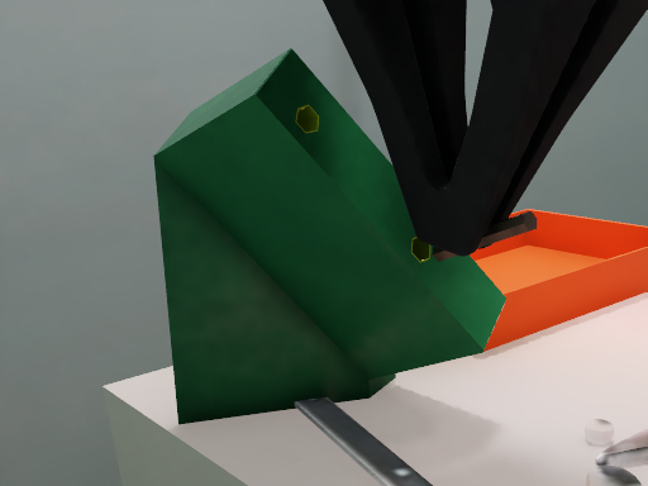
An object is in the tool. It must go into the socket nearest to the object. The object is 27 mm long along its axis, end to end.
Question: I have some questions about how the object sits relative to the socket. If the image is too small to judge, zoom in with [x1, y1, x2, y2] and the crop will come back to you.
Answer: [350, 120, 550, 320]
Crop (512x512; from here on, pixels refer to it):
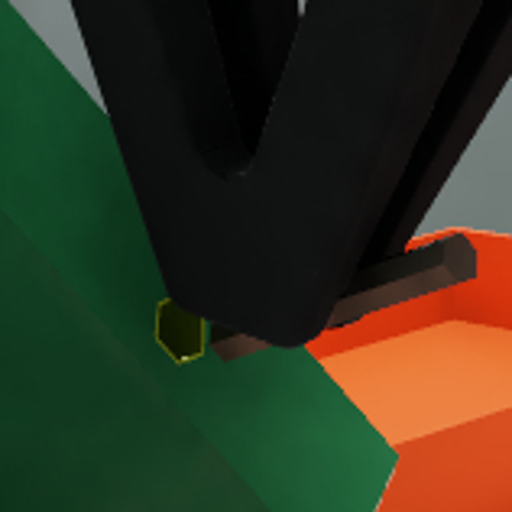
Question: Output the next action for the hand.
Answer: Move the object 2.2 mm up in the image. Then slide it straight in.
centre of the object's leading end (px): (226, 339)
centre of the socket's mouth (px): (181, 328)
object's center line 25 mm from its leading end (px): (442, 265)
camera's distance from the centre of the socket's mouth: 23.6 cm
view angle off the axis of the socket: 49°
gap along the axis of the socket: 4.7 mm
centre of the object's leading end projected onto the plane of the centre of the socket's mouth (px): (188, 352)
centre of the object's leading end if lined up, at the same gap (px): (219, 315)
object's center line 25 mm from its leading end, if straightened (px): (447, 262)
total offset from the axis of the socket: 2.2 mm
